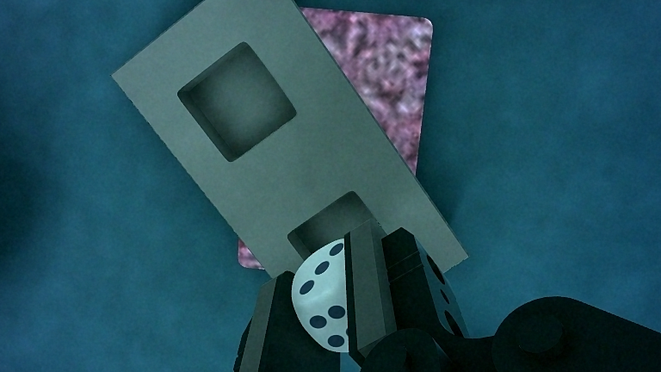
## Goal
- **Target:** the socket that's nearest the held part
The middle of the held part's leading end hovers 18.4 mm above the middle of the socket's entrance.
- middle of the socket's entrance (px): [343, 244]
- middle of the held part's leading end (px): [343, 269]
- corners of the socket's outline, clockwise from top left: [284, 235], [353, 188], [401, 253], [333, 298]
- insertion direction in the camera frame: [0.01, -0.22, 0.97]
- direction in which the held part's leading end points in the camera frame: [-0.01, -0.44, 0.90]
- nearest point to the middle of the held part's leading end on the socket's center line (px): [344, 271]
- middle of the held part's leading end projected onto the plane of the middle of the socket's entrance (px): [342, 243]
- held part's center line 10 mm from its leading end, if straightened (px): [344, 287]

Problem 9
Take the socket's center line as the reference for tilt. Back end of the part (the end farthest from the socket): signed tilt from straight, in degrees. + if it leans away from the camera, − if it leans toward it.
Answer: 14°

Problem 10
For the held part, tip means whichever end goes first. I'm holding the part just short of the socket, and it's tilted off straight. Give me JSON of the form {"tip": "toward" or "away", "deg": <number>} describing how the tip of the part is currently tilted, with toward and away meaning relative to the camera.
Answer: {"tip": "toward", "deg": 14}

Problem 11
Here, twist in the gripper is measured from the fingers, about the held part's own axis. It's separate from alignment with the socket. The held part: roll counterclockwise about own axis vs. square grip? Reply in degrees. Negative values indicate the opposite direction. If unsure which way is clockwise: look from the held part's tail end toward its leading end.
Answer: -1

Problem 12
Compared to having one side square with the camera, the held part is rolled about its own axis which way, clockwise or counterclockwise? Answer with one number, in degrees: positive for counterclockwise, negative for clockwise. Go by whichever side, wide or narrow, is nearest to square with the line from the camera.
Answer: 31

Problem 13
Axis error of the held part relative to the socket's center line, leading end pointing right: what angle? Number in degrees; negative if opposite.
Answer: -1
